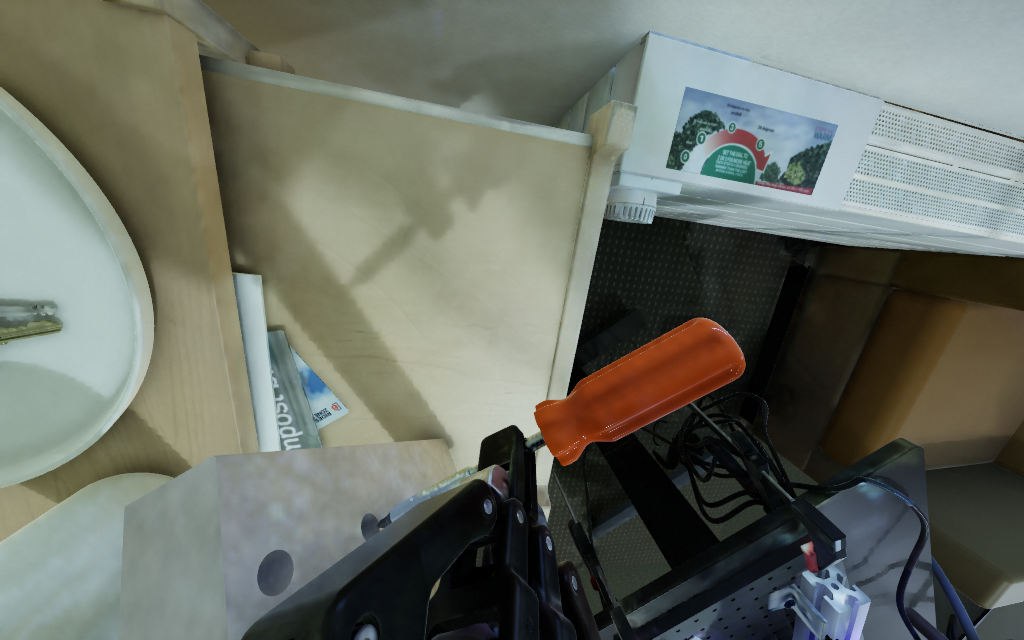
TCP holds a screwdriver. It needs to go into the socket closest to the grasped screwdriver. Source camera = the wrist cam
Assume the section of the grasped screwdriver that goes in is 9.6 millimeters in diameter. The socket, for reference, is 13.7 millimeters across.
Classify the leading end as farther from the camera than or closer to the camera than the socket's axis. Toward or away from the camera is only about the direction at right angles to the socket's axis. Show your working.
Leading end at (377, 525), socket at (370, 527)
Gap along the axis ≈ 1.4 mm
Pushed straight in, it lands at (375, 527)
Its miss has a component of 4.7 px farther from the camera
Scale that way ≈ 1.39 px/mm
Offset = 4.7 / 1.39 = 3.4 mm
=> farther

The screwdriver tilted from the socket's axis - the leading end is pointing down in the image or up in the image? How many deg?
1° up

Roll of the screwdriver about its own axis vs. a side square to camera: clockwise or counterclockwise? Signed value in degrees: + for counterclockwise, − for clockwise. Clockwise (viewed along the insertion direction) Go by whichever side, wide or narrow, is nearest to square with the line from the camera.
7

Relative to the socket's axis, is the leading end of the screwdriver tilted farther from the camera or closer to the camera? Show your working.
Leading end at (377, 525)
50 mm back along its center line: (455, 484)
If it were straight, that would be at (460, 479)
The difference has a component of 5.8 px closer to the camera
At about 0.83 px/mm, that's 5.8 / 0.83 = 7.0 mm
Its rear end leans asin(7.0 / 50) = 8° that way, so its leading end points farther from the camera
=> farther

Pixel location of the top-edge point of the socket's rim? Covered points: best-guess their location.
(366, 513)

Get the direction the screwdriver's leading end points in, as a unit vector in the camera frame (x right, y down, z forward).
[-0.84, 0.52, 0.16]

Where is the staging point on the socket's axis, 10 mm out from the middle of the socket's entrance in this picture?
(387, 518)

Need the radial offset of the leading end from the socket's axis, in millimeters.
3.5
